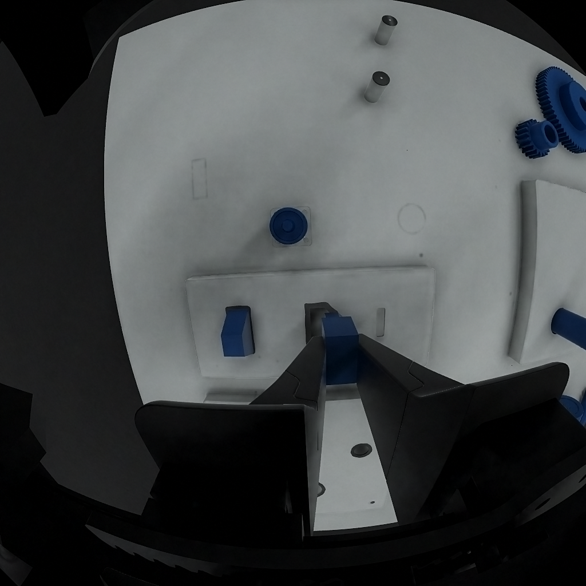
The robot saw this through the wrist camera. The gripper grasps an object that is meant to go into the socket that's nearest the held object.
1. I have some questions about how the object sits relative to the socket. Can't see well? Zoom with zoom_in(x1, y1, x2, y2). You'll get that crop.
zoom_in(290, 290, 390, 390)
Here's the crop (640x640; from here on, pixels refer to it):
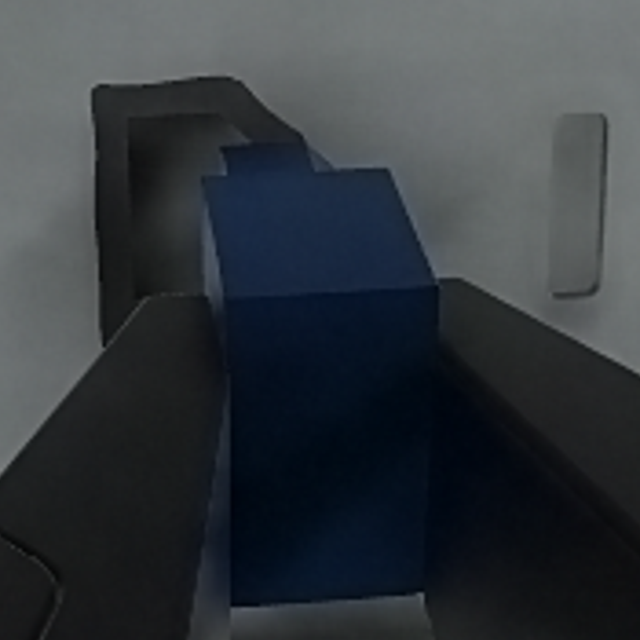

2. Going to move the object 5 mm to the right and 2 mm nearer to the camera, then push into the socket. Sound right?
No. That move goes the wrong way. Swing the object's tail end 5° nearer to the camera, pivoting on its leading end. Move the object 5 mm to the left and 2 mm nearer to the camera. Then slide it straight in.

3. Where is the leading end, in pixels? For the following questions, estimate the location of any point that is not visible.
(277, 251)

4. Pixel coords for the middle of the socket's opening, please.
(201, 238)

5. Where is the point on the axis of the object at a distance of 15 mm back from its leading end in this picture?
(304, 355)

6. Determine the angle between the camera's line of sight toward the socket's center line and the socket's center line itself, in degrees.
21

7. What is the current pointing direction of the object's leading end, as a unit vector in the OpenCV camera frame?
[0.02, -0.32, 0.95]

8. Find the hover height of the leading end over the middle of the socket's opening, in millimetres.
1

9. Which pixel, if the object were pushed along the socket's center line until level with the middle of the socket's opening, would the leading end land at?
(276, 246)

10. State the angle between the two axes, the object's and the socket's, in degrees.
5
